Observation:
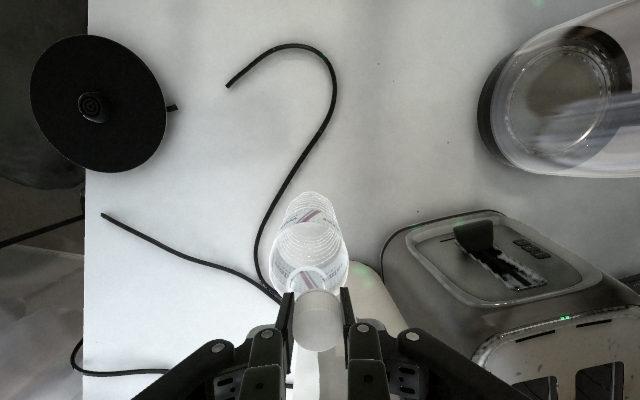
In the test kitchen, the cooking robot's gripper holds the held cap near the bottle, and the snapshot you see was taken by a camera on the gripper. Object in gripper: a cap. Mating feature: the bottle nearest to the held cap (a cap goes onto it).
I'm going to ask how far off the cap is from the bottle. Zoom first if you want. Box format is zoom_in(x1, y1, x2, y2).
zoom_in(280, 260, 380, 360)
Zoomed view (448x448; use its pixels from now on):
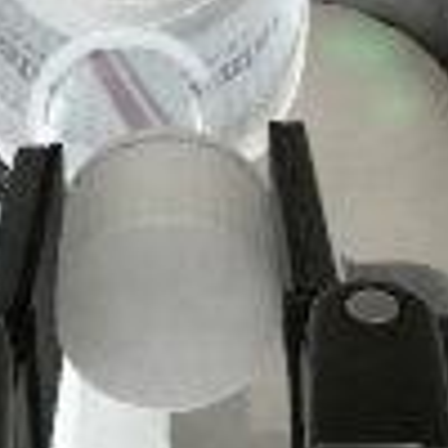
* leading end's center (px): [166, 219]
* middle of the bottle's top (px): [121, 186]
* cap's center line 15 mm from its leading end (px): [168, 301]
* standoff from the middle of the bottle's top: 3.7 mm
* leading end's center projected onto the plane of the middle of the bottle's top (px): [166, 202]
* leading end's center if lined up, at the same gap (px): [120, 203]
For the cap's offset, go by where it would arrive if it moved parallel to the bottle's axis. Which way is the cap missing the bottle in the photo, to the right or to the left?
It's missing it to the right.
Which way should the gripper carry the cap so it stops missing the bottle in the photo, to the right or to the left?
It should carry it to the left.
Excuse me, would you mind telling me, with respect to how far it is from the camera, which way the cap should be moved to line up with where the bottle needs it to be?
Nearer the camera
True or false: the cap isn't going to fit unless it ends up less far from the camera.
True
